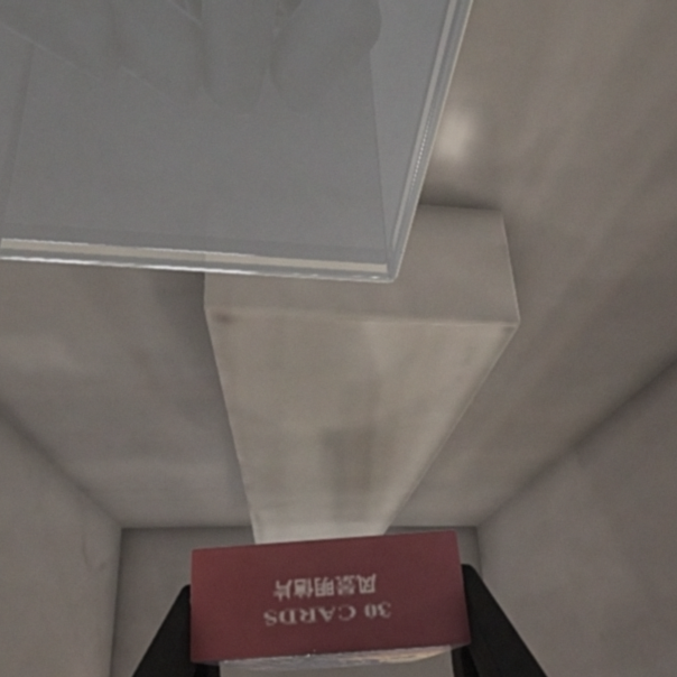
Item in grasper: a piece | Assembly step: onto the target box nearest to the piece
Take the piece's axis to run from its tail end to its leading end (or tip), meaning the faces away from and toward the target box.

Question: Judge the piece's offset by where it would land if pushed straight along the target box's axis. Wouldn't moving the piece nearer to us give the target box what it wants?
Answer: No

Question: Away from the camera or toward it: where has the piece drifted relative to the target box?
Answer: Toward it

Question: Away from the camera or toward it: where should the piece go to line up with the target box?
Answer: Away from it
